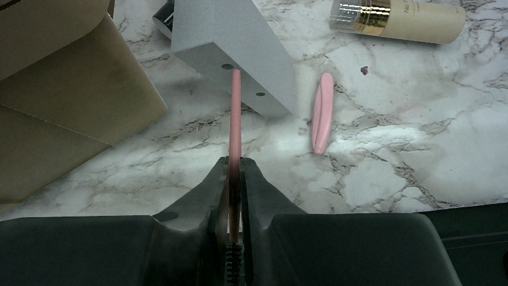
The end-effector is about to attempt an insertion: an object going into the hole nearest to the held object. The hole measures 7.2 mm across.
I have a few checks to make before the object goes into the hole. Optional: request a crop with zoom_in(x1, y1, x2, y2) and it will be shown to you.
zoom_in(180, 30, 280, 130)
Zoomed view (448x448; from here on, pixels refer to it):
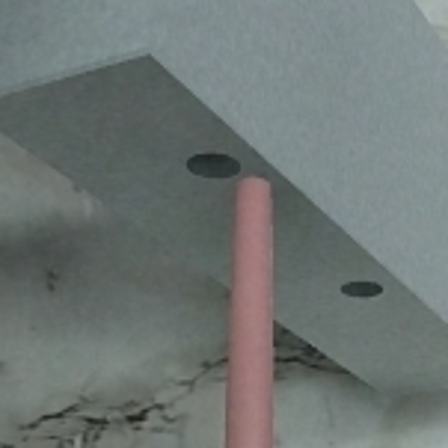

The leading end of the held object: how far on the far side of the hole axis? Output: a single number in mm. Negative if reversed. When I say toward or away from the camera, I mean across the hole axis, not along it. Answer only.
-2.1

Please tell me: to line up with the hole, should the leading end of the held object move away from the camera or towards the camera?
away
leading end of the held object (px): (253, 182)
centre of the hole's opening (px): (213, 166)
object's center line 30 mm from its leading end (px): (249, 402)
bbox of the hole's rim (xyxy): [186, 152, 241, 178]
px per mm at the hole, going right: 7.6
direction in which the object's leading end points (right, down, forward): [0.00, -0.97, 0.22]

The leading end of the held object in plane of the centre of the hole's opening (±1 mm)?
no
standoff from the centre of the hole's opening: 3.0 mm
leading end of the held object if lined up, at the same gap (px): (212, 187)
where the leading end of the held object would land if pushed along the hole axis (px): (253, 161)
